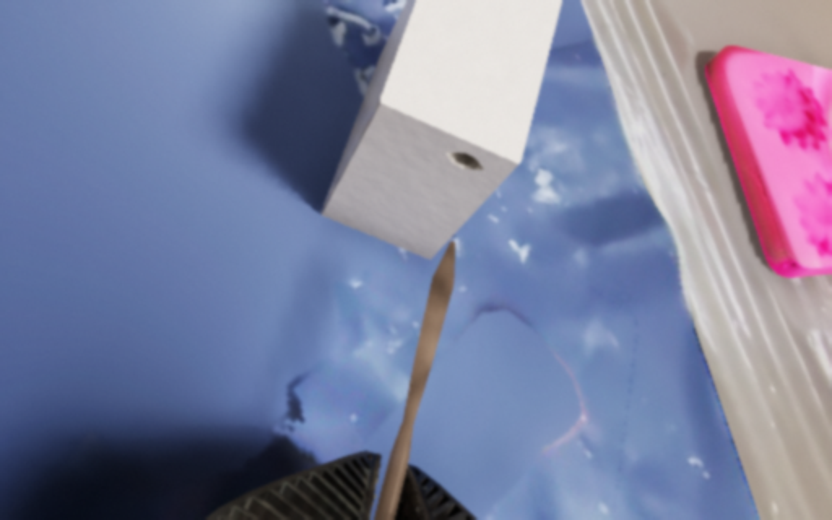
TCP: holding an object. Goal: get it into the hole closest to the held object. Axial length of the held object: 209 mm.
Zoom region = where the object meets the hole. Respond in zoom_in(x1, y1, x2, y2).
zoom_in(340, 130, 580, 370)
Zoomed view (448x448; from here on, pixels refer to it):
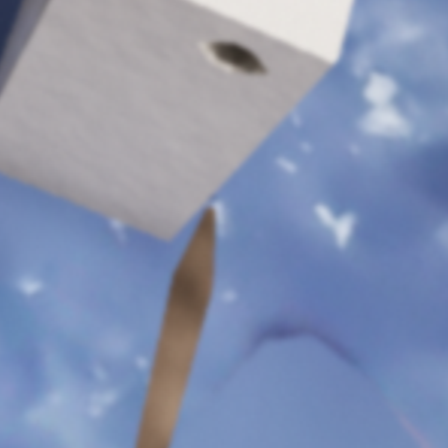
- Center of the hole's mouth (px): x=233, y=58
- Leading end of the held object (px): x=211, y=208
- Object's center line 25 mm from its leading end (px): x=165, y=394
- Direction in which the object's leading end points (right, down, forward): [0.23, -0.86, 0.46]
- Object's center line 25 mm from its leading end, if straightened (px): x=158, y=393
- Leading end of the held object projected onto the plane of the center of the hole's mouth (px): x=236, y=120
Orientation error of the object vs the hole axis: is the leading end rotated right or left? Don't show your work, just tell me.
Left
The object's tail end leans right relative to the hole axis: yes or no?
Yes
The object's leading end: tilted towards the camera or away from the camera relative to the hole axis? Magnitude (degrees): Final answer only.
Away, 1°
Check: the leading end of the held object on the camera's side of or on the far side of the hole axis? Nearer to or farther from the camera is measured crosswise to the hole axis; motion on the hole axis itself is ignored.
Far side
